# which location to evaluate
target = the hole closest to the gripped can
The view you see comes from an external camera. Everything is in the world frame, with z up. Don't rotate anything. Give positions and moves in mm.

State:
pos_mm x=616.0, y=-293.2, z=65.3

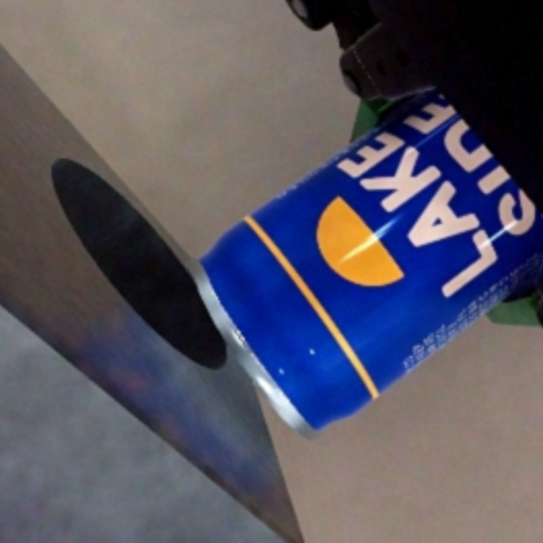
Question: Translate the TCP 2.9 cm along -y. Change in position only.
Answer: x=0.0, y=-29.0, z=0.0
